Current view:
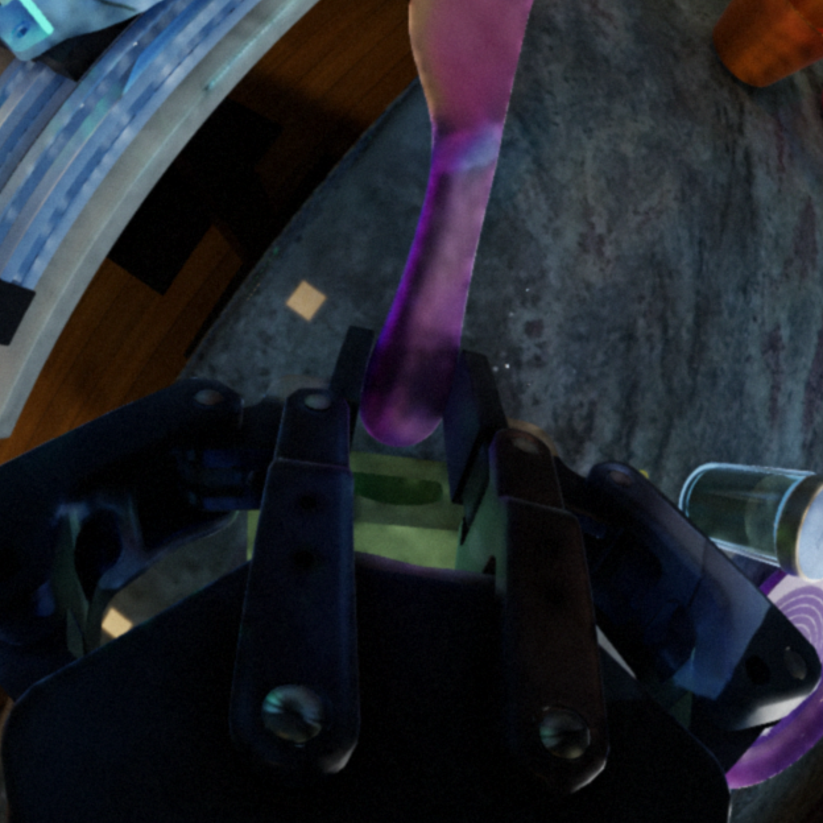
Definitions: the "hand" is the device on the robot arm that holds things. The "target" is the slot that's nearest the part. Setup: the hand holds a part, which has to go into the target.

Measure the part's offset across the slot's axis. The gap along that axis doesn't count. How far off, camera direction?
1.5 mm too far from the camera.
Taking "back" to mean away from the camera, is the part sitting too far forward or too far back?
too far back
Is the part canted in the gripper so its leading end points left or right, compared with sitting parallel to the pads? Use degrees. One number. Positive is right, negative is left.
2
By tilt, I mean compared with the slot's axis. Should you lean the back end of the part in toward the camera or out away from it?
away
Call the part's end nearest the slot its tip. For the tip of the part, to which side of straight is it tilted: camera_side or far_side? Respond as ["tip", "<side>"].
["tip", "far_side"]
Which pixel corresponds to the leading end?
(395, 439)
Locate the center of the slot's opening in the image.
(397, 490)
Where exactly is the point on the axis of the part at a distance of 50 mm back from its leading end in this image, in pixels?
(433, 284)
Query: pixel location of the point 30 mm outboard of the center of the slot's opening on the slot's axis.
(419, 407)
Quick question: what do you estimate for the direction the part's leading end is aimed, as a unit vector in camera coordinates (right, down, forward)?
[-0.18, 0.77, 0.62]
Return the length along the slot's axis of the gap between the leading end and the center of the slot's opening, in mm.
17.0 mm
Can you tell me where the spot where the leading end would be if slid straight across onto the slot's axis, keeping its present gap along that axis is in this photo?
(409, 445)
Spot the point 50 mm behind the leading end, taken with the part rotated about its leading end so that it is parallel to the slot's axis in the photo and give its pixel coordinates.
(437, 272)
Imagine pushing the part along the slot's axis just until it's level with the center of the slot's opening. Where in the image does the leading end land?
(384, 483)
